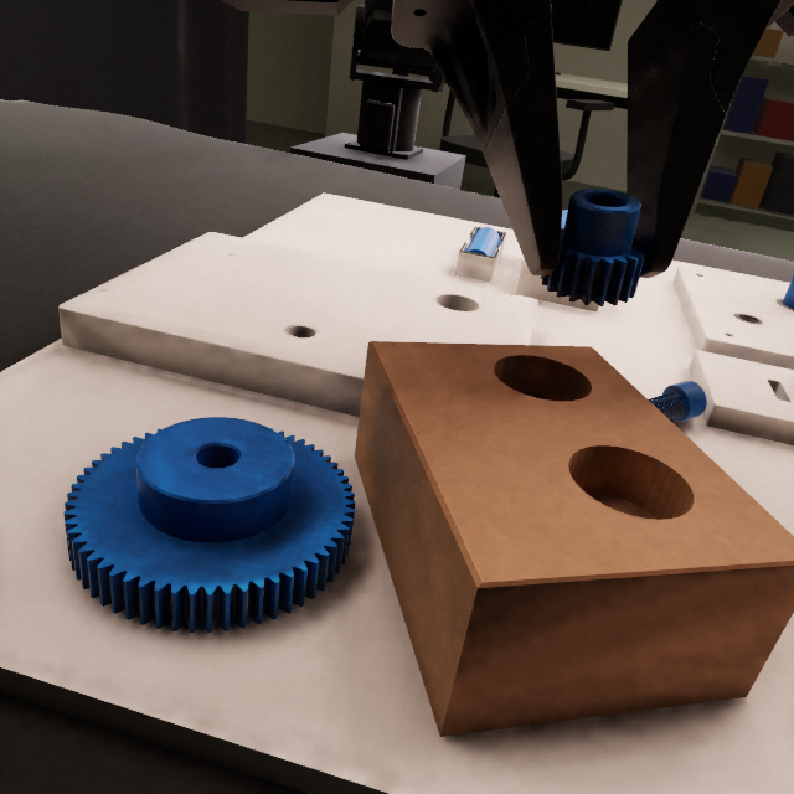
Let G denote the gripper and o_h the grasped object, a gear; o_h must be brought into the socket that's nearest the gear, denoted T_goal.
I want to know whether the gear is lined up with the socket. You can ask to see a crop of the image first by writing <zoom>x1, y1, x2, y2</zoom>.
<zoom>400, 170, 700, 470</zoom>
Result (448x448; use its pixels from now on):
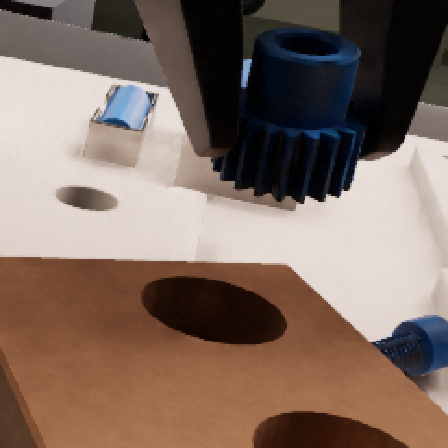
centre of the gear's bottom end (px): (280, 171)
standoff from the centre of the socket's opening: 23.9 mm
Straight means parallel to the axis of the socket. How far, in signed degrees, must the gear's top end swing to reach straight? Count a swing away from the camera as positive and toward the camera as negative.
+8°
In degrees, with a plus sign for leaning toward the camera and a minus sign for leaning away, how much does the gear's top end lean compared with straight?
+8°
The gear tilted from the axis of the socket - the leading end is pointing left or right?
right
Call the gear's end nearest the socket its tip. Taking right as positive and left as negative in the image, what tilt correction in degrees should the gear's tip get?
-3°
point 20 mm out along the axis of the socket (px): (242, 196)
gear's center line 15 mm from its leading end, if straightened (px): (306, 77)
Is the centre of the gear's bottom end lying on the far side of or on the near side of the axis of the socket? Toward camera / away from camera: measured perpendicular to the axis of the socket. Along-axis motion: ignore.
far side
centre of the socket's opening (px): (213, 308)
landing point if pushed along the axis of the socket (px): (243, 304)
